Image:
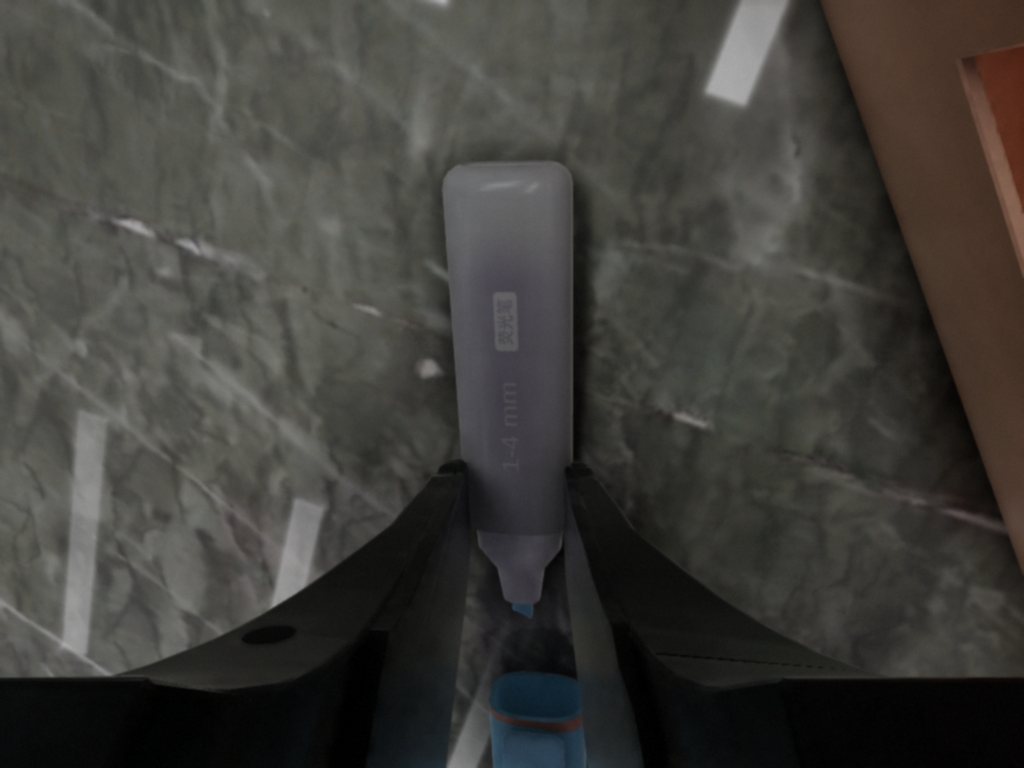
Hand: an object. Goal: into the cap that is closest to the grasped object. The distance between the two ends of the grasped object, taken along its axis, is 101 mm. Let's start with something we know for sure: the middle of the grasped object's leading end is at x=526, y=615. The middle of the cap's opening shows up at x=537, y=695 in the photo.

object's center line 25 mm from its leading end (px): x=523, y=526
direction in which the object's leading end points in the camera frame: [0.03, 0.92, 0.39]
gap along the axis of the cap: 20.8 mm
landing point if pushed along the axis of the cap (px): x=529, y=686

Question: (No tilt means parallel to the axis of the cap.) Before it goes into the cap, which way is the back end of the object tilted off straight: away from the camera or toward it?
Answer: The back end is tilted 3.5° toward the camera.

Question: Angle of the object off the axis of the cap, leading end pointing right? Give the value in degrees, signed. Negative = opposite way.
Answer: -0.1

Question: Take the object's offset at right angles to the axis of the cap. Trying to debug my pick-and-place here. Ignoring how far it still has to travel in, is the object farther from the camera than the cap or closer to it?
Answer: Farther

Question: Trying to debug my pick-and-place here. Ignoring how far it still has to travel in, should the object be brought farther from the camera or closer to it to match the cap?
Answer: Closer
